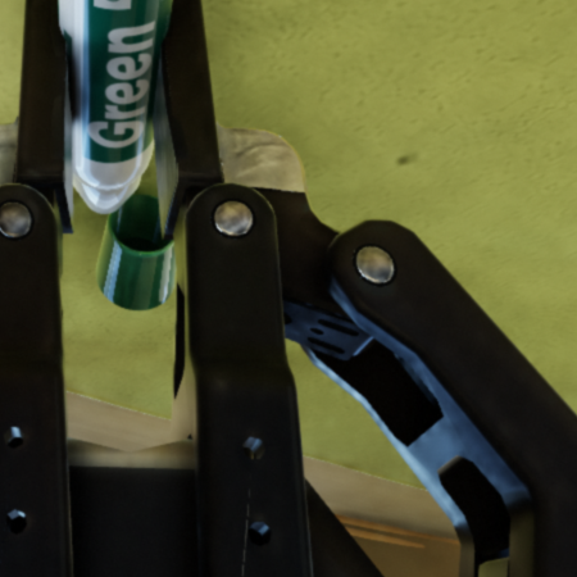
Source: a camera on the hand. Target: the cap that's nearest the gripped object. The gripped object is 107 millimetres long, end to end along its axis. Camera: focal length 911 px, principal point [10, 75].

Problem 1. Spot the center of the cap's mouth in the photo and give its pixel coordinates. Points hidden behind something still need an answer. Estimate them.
[143, 223]

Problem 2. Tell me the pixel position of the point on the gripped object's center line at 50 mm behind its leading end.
[112, 47]

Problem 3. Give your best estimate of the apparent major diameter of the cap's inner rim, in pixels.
67 px

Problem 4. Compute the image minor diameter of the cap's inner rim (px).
55 px

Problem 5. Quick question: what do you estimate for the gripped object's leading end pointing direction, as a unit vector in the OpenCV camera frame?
[0.05, 0.61, 0.79]

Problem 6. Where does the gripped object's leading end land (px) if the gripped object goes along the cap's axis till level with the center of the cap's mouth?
[101, 228]

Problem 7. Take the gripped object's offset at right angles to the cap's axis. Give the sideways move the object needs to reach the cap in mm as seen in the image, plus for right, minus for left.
+9.1 mm

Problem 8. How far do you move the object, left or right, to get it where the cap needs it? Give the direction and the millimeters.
9.1 mm right

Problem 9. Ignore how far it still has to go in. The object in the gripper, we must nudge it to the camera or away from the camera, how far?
Away from the camera, 3.0 mm.

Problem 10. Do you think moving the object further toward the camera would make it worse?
Yes

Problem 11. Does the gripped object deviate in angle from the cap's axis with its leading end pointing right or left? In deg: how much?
Right, 1.0°

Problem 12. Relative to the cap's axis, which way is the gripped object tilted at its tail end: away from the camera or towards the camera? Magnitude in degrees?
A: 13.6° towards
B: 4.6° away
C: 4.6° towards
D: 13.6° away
C

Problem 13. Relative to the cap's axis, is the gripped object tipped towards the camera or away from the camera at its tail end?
Towards

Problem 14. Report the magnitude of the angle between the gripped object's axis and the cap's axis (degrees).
4.7°
